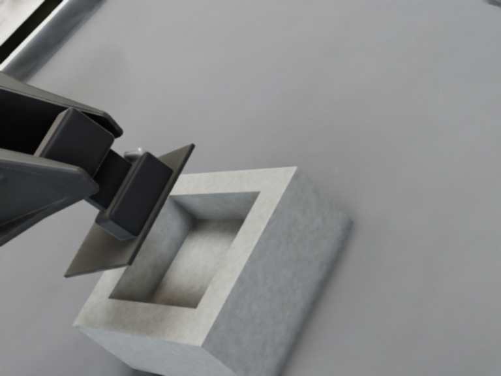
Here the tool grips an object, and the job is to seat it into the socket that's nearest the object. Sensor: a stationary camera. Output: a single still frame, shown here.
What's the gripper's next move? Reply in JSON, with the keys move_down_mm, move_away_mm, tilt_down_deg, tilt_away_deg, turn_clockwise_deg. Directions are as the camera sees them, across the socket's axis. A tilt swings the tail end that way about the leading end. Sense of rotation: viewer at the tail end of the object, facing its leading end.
{"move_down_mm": -4.2, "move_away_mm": 4.3, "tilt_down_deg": -5, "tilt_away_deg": -8, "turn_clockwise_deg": 2}
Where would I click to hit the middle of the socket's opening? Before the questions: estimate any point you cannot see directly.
[181, 246]
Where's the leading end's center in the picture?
[128, 214]
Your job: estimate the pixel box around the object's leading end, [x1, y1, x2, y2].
[66, 145, 196, 278]
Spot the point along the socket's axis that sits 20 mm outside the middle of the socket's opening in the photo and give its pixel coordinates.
[151, 221]
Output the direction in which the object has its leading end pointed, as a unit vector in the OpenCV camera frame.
[0.75, 0.55, 0.37]
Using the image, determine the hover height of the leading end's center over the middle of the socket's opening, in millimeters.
33 mm
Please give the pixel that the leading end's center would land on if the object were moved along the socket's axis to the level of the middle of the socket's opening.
[179, 256]
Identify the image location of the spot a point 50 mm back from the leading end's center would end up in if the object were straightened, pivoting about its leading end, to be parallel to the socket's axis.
[44, 144]
